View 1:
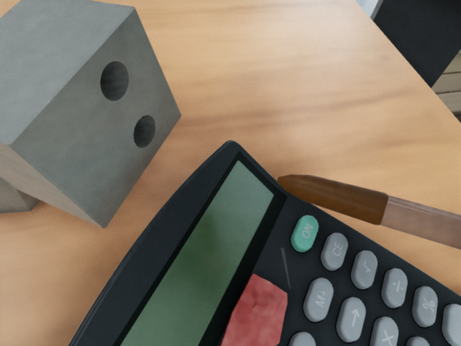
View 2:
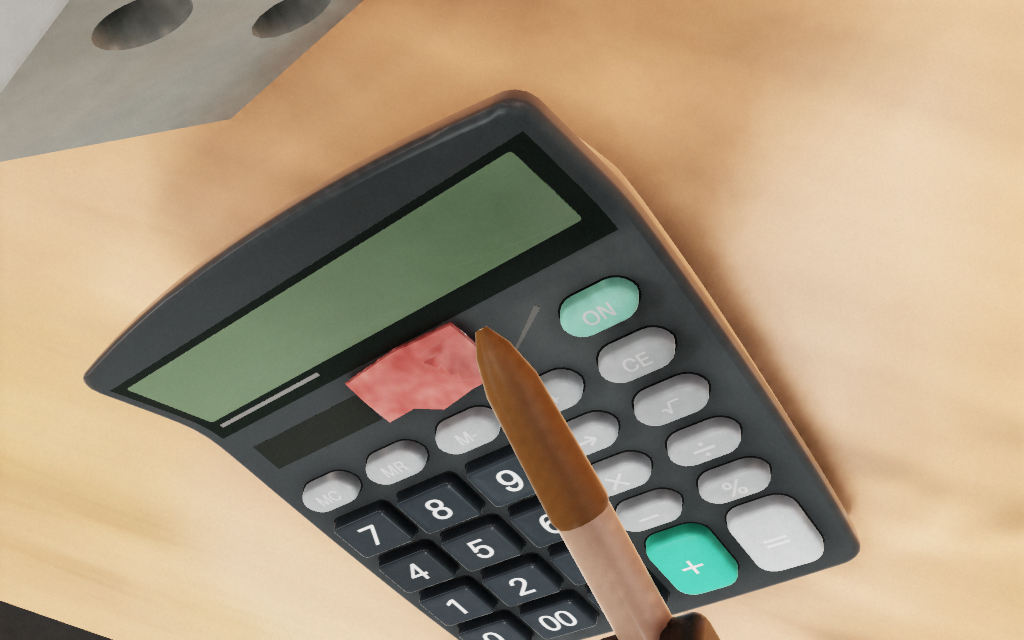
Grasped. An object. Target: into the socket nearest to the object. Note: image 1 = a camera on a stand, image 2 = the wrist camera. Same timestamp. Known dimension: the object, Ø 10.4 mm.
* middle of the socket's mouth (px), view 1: (144, 131)
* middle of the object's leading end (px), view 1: (278, 179)
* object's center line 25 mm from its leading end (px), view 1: (353, 201)
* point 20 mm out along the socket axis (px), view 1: (188, 144)
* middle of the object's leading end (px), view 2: (480, 329)
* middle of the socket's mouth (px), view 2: (292, 14)
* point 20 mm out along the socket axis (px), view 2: (357, 136)
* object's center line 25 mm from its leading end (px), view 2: (555, 465)
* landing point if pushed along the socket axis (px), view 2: (312, 14)
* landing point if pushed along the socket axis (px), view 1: (148, 139)
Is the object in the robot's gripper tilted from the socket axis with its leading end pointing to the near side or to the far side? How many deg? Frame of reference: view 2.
0.9° to the far side
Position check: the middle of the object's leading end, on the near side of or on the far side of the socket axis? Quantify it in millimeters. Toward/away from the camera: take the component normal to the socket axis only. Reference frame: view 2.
4 mm to the far side
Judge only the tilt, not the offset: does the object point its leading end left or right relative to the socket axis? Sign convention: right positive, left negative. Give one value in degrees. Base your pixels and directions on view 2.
-0.7
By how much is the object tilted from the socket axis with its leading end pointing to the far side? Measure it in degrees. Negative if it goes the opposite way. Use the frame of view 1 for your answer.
-0.3
